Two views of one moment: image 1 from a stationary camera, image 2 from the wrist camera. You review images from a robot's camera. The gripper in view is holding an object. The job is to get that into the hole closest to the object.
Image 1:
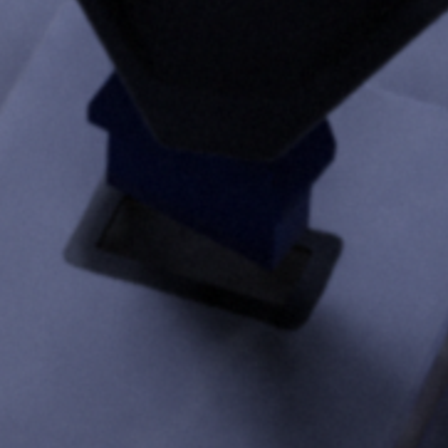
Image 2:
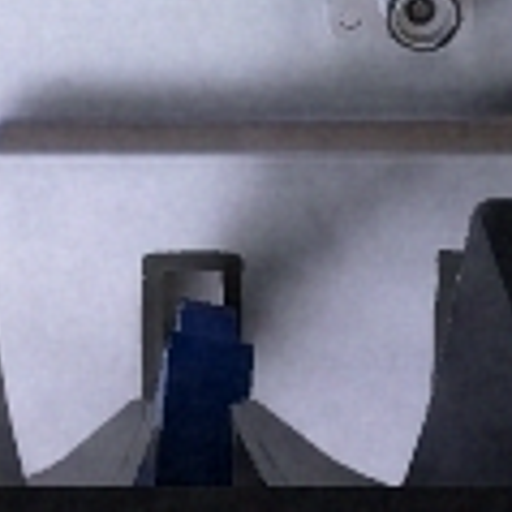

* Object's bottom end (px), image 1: (207, 205)
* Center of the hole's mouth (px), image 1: (204, 249)
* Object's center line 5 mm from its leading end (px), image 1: (209, 171)
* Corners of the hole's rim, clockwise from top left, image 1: (125, 190), (315, 249), (284, 308), (93, 248)
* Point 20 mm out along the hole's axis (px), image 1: (198, 110)
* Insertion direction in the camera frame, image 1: [-0.01, 0.65, 0.76]
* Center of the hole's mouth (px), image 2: (191, 343)
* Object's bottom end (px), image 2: (194, 375)
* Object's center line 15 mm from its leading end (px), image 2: (193, 457)
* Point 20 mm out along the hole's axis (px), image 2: (192, 456)
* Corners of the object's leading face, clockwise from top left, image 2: (181, 298), (236, 307), (207, 452), (153, 443)
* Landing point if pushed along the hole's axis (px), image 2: (194, 338)
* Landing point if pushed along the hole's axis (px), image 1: (209, 253)
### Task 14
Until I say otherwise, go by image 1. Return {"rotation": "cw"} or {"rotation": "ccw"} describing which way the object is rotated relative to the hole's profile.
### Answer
{"rotation": "cw"}
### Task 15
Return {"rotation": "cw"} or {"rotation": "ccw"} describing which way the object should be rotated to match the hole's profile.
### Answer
{"rotation": "ccw"}
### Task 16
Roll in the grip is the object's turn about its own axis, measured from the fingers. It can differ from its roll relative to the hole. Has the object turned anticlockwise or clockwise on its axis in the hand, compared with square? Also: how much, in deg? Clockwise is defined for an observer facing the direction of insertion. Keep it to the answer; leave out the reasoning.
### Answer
Clockwise, 10°
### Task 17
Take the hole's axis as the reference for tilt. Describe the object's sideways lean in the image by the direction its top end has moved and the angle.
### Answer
Right, 4°
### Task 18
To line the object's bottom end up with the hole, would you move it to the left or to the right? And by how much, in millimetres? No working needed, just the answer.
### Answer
Left, 0.4 mm
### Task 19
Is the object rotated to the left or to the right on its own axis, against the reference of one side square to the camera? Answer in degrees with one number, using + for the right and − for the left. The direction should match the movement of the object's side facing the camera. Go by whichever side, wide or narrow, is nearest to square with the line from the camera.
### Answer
-30
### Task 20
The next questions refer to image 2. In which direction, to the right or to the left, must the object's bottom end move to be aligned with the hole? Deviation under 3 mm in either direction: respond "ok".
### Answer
ok
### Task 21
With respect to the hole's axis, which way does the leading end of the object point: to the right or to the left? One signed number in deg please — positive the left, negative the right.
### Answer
-1
